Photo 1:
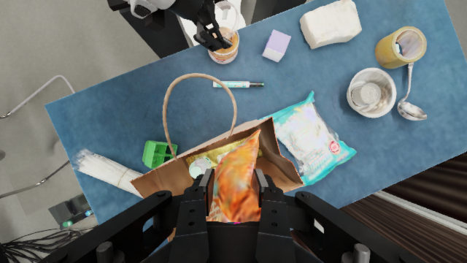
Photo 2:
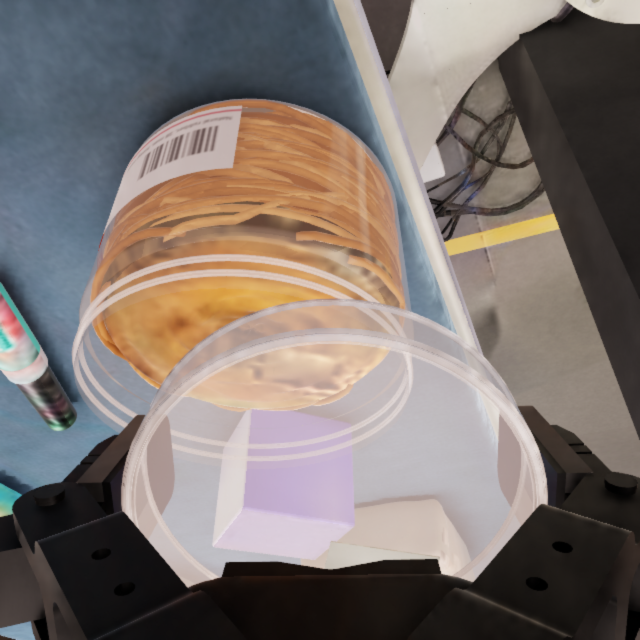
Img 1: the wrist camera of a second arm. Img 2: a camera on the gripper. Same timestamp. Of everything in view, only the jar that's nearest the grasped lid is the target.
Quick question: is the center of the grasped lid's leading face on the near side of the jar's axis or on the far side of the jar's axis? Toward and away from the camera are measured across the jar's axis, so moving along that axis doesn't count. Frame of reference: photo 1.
far side
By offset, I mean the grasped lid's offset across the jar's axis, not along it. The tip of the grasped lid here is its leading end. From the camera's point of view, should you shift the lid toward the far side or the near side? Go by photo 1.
The near side
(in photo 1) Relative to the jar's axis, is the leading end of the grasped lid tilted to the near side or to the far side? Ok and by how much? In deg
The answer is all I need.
far side, 1°
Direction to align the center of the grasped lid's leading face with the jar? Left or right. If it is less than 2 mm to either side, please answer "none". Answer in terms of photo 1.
none
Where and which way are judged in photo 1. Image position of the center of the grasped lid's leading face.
(222, 23)
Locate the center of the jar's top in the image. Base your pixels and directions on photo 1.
(222, 37)
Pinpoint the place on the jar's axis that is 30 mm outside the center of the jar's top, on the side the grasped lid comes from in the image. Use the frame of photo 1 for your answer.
(222, 30)
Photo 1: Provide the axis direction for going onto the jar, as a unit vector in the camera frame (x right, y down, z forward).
[-0.05, 0.00, 1.00]
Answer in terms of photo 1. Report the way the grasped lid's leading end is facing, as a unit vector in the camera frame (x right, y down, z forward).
[0.41, -0.02, 0.91]
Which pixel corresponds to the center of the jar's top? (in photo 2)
(246, 387)
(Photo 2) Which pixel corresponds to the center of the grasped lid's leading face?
(332, 475)
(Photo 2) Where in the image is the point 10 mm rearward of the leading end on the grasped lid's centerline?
(332, 507)
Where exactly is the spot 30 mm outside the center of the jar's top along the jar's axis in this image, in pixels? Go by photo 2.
(234, 510)
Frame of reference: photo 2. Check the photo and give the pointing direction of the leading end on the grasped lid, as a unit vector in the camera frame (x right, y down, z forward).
[0.02, -0.40, 0.92]
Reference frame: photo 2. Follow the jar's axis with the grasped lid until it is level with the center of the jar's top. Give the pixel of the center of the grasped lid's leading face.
(331, 388)
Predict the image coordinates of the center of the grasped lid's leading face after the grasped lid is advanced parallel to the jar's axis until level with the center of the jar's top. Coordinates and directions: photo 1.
(222, 29)
